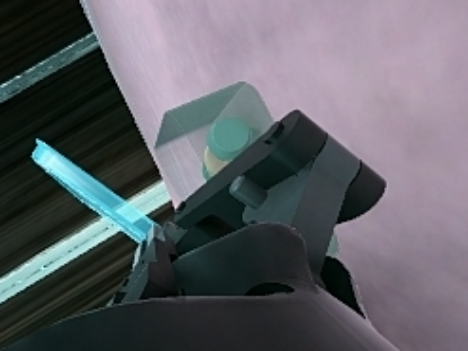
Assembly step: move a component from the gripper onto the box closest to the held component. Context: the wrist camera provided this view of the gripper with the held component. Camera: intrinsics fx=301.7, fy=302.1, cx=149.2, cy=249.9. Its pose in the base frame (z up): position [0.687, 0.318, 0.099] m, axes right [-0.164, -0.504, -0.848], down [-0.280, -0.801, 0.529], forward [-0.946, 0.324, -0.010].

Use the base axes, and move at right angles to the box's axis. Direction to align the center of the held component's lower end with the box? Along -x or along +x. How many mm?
Unclear from this view: probably between 10 mm -x and 4 mm +x. A closer look or another angle would help.
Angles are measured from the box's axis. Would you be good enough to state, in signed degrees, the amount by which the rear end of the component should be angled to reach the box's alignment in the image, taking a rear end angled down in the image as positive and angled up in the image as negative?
-21.6°
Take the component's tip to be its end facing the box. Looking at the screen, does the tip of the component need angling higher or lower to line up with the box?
Lower
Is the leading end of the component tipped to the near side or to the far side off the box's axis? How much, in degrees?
far side, 2.3°
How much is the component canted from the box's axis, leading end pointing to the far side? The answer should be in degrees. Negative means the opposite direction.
2.3
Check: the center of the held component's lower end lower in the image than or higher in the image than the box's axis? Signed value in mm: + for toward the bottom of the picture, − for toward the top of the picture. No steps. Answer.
-23
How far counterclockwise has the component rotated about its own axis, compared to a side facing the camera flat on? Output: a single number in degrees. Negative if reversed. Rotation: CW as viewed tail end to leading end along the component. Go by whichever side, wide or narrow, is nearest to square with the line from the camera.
8.6
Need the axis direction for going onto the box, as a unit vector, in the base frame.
[0.00, 0.00, -1.00]
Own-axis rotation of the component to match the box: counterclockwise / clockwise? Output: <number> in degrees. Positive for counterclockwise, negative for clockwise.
-9.6
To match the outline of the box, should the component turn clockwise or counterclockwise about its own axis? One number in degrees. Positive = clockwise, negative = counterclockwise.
9.6
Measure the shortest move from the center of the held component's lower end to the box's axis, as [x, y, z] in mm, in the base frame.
[-1.3, -24.7, 0.0]
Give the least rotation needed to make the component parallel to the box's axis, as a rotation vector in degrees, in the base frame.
[-21, 6, 0]
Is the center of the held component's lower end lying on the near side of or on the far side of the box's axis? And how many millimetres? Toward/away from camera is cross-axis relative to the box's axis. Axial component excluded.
Unclear from this view: probably between 11 mm to the near side and 12 mm to the far side. I'd look again from closer, or from another side.
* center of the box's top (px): (207, 215)
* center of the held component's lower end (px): (137, 220)
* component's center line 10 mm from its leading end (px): (129, 231)
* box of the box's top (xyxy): [153, 100, 292, 314]
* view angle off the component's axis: 85.3°
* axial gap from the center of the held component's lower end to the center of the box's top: 44 mm
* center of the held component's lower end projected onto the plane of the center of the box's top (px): (188, 188)
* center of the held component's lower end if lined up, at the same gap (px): (154, 248)
